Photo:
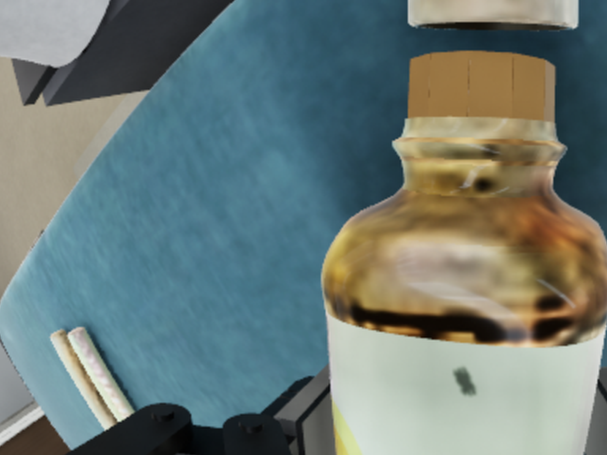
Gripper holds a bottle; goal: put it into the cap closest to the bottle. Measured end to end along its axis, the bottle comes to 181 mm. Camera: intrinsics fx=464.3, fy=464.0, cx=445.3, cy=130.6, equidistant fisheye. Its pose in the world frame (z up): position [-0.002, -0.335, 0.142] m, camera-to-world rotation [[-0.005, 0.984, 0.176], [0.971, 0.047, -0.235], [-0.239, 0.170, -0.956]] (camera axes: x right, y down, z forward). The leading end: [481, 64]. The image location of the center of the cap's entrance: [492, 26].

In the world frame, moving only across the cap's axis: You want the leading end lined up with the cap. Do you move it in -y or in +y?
+y
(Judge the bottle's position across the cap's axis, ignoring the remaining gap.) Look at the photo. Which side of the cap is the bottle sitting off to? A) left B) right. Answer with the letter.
A
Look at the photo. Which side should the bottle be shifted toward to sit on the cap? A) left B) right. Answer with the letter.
B
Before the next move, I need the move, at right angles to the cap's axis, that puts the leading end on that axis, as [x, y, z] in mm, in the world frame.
[0.0, 2.4, -1.0]
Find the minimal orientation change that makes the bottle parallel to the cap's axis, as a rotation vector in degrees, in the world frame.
[0, 12, -1]
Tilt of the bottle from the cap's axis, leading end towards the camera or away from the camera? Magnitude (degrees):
Away, 12°
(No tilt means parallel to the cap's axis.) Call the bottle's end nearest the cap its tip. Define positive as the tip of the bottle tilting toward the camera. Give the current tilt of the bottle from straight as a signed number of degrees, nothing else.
-12
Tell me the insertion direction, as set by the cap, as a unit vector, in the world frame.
[-1.00, 0.00, 0.00]
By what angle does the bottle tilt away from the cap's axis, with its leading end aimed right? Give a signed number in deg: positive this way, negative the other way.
0
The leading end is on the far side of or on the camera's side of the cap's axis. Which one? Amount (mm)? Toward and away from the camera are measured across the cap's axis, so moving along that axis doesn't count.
Hard to tell from this view: probably between 6.0 mm to the camera's side and 24.0 mm to the far side. I'd look again from closer, or from another side.
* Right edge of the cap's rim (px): [568, 28]
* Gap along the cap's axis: 9.2 mm
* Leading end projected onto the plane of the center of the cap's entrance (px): [482, 26]
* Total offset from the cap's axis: 2.6 mm
